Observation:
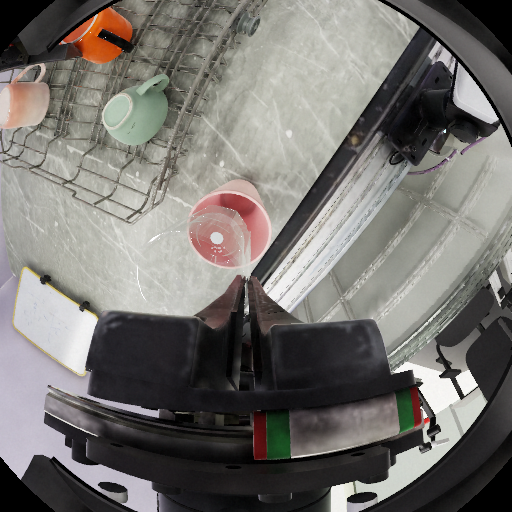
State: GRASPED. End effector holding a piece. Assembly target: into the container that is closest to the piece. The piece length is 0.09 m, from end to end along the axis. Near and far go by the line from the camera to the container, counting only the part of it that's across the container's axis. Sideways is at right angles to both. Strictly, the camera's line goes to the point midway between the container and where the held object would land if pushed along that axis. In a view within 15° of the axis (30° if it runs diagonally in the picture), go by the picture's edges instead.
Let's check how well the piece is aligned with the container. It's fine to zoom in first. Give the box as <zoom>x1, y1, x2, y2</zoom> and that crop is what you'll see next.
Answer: <zoom>170, 150, 330, 310</zoom>
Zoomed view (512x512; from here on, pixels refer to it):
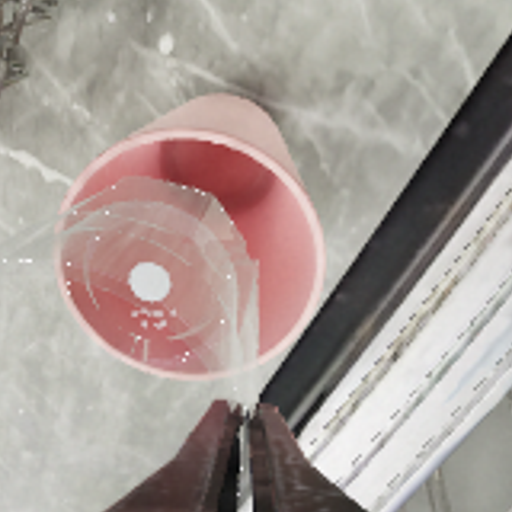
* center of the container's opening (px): (186, 265)
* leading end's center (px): (154, 274)
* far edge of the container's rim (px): (150, 367)
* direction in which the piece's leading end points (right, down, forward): [0.08, -0.47, 0.88]
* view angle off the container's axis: 26 degrees
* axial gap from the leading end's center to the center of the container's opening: 3.2 mm
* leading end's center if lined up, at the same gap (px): (184, 269)
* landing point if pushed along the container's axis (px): (156, 270)
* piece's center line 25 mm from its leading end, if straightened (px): (140, 311)
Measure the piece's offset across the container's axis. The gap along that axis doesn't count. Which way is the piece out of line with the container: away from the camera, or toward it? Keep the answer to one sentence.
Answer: It is out of line away from the camera.
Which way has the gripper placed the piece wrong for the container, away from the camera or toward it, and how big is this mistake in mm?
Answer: Away from the camera, 5.1 mm.
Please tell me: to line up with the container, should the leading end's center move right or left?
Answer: right
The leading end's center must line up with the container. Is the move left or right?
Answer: right
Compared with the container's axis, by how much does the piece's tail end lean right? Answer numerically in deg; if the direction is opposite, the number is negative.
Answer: -4
